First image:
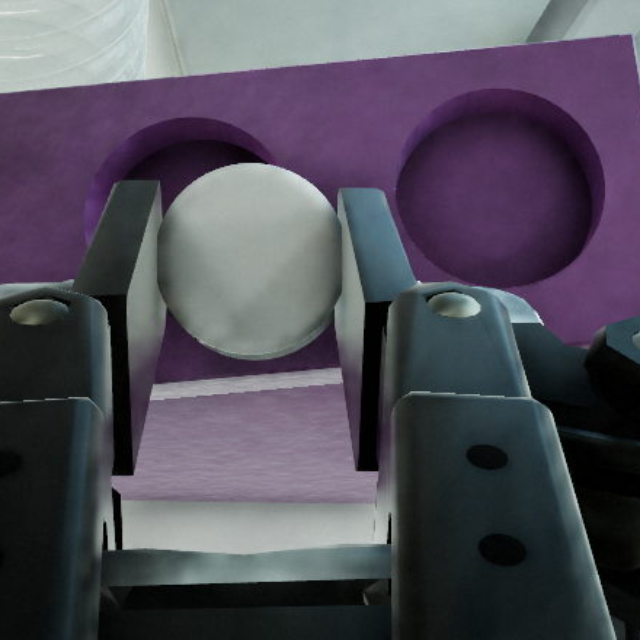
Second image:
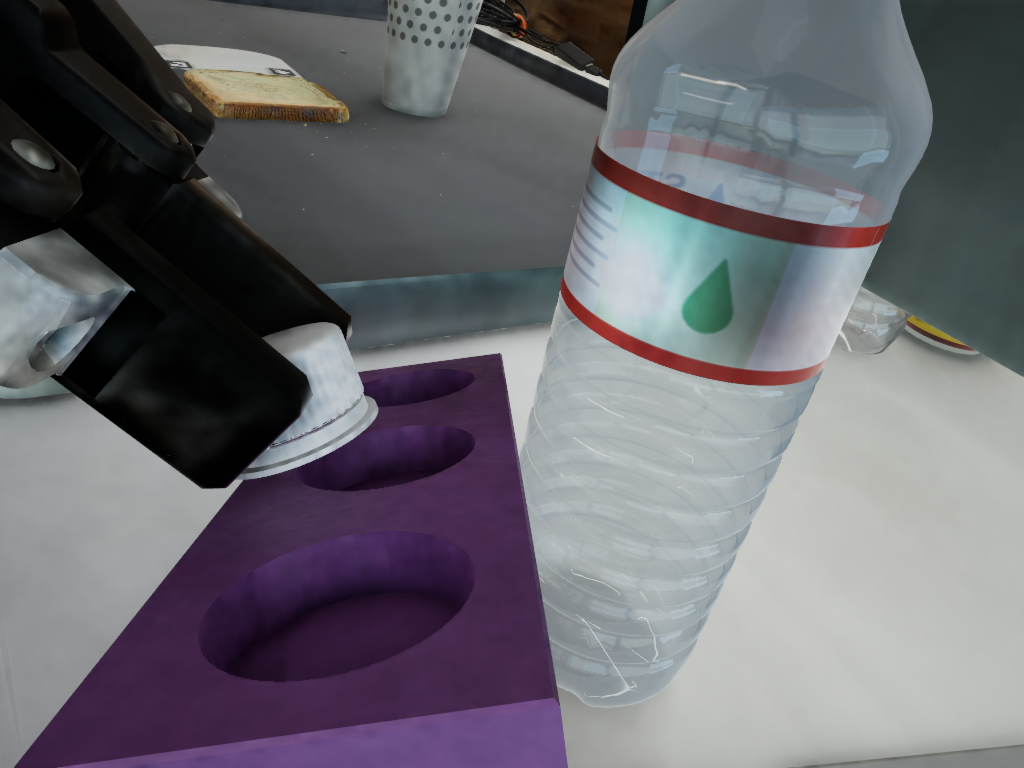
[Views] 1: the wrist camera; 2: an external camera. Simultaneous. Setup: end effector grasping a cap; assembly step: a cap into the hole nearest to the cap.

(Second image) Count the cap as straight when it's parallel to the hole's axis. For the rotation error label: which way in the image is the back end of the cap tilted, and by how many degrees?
Left, 10.6°

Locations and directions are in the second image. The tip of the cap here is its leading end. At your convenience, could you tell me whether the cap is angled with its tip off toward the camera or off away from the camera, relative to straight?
Away

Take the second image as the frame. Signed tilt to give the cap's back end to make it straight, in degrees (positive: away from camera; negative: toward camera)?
+2.3°

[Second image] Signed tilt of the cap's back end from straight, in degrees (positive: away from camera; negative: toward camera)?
-2.3°

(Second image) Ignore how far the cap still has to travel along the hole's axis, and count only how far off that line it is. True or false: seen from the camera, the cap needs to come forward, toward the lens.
False

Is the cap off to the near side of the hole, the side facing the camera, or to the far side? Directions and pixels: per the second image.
near

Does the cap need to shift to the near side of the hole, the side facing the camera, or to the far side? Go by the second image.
far

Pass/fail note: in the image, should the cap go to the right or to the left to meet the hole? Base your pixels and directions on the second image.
To the right
